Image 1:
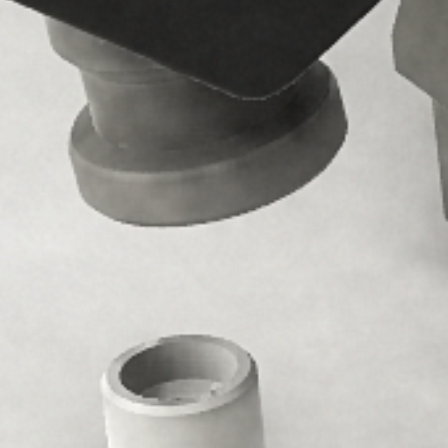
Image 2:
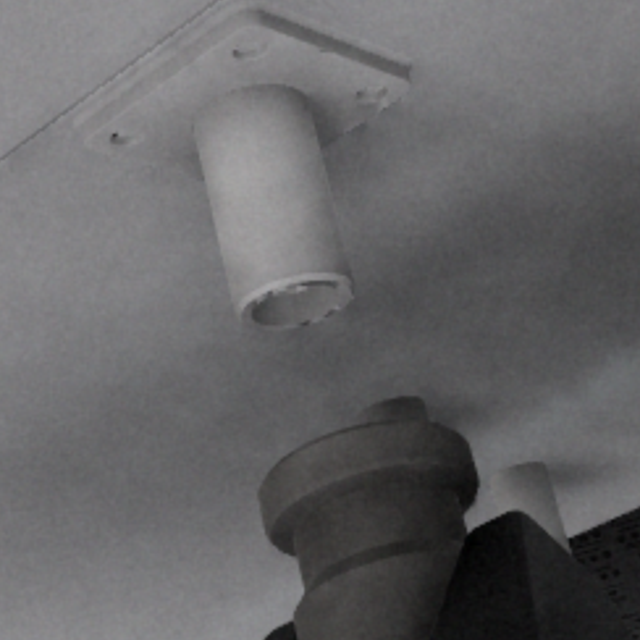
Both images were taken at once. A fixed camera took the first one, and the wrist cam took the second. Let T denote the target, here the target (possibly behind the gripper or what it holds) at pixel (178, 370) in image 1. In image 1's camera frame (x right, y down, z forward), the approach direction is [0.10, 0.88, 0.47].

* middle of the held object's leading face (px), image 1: (215,162)
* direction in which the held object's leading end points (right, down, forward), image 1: [0.23, 0.87, 0.44]
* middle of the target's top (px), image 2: (296,305)
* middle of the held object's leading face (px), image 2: (363,469)
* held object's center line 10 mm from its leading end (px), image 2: (398,607)
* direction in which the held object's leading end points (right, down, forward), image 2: [-0.24, -0.84, 0.48]
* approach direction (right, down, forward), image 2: [-0.24, -0.90, 0.36]
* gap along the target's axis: 11 mm
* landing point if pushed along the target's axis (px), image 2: (325,315)
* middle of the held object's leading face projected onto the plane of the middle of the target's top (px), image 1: (237,353)
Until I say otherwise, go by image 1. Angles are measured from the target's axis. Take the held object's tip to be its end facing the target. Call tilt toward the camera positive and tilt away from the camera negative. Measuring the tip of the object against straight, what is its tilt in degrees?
+2°
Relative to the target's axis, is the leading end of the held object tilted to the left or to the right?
right
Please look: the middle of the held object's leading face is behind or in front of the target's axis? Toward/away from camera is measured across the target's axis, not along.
behind
